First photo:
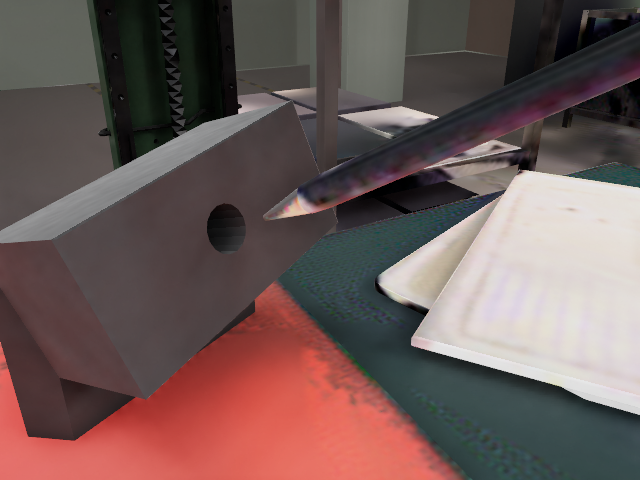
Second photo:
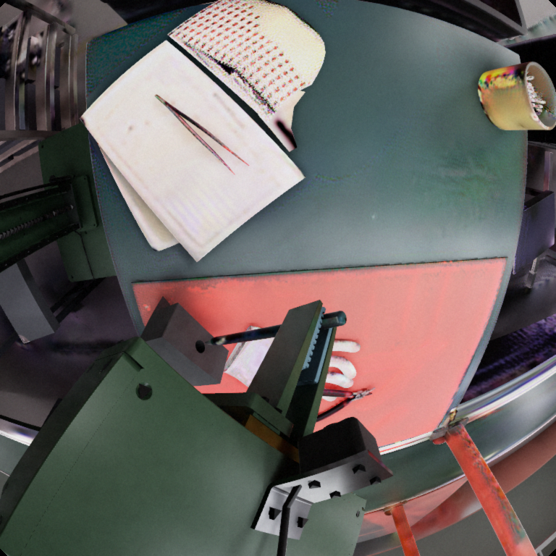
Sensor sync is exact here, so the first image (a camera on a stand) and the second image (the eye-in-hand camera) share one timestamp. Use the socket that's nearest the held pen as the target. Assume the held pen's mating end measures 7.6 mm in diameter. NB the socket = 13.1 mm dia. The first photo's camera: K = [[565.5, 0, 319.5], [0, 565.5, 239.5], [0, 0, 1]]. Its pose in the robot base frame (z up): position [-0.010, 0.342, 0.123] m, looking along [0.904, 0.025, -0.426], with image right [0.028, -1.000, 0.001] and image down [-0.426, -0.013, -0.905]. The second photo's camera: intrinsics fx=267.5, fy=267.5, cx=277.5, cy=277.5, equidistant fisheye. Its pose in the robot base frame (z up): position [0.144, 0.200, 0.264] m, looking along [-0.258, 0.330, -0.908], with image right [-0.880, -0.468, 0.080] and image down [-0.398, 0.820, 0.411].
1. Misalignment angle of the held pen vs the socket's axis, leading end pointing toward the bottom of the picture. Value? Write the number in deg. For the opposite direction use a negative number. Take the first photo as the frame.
+15
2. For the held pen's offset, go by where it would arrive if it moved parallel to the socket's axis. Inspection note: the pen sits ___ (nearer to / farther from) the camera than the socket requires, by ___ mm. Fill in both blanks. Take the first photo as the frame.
Farther from, 3 mm
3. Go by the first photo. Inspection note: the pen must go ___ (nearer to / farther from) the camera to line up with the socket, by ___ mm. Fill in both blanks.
Nearer to, 3 mm
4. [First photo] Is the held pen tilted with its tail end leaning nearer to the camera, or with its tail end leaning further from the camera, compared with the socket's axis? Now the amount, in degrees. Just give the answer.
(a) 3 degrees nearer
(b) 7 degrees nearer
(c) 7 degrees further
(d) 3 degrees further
d
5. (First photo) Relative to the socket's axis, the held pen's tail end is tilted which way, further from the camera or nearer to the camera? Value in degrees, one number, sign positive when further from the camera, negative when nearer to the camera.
+3
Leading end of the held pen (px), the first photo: (265, 217)
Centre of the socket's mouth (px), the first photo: (227, 228)
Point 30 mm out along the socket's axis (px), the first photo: (317, 222)
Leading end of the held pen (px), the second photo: (205, 342)
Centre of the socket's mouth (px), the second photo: (200, 346)
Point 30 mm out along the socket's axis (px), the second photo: (223, 341)
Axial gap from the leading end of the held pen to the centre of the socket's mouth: 11 mm
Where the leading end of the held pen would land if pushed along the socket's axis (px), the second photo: (197, 344)
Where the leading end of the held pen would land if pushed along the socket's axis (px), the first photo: (235, 220)
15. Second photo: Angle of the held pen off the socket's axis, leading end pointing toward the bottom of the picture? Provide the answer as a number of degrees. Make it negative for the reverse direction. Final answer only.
-3
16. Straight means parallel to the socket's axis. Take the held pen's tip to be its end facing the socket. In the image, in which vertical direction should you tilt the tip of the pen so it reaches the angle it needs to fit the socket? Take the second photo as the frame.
Down
